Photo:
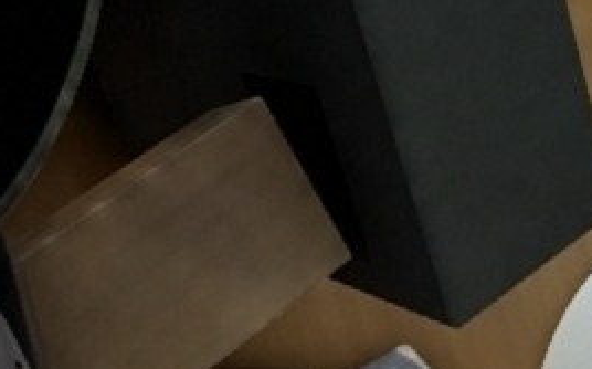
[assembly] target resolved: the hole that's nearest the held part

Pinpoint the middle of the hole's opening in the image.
[305, 166]
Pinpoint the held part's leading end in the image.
[280, 180]
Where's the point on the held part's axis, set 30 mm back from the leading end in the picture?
[104, 307]
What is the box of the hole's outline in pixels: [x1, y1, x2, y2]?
[240, 71, 372, 264]
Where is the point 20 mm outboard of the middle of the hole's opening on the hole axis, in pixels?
[192, 237]
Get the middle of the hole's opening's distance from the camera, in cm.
18.6 cm
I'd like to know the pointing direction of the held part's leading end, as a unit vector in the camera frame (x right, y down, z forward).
[0.74, -0.48, 0.47]
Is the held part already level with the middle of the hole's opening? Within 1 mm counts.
no
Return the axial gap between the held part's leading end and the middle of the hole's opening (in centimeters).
0.7 cm
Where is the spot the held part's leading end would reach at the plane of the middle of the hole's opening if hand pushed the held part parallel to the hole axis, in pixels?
[319, 156]
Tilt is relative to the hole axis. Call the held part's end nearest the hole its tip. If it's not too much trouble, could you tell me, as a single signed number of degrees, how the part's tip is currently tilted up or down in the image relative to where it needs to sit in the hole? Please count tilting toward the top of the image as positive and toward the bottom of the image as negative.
+3°
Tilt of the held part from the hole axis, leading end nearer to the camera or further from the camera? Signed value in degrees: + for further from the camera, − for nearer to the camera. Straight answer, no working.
+1
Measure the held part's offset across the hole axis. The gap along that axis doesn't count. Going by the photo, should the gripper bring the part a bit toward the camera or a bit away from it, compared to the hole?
A bit away from the camera, 5 mm.
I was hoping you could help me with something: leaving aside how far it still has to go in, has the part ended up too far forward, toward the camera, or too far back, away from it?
forward
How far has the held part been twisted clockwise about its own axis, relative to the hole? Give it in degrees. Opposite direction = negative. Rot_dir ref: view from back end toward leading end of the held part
-16
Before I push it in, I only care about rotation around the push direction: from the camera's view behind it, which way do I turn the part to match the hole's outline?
Clockwise
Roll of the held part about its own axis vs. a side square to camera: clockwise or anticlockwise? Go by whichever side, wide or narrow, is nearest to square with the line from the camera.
clockwise
